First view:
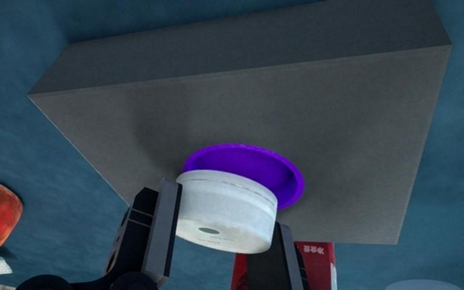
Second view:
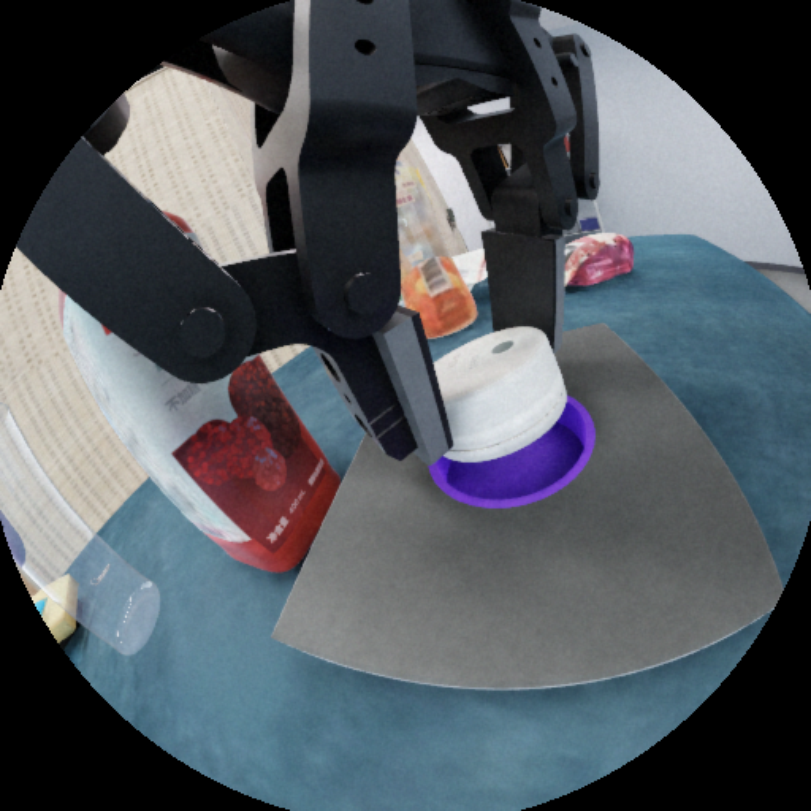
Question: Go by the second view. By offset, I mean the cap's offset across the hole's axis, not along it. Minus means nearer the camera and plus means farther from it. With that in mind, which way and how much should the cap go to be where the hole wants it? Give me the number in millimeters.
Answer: -6.4 mm
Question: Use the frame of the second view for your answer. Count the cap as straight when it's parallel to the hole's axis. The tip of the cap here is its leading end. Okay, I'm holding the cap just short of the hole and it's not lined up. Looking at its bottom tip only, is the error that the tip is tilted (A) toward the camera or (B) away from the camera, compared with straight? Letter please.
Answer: A
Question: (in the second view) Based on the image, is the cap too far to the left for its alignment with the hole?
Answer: Yes
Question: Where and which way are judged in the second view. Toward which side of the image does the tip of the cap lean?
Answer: Right
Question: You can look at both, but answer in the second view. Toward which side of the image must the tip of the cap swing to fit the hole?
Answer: Left
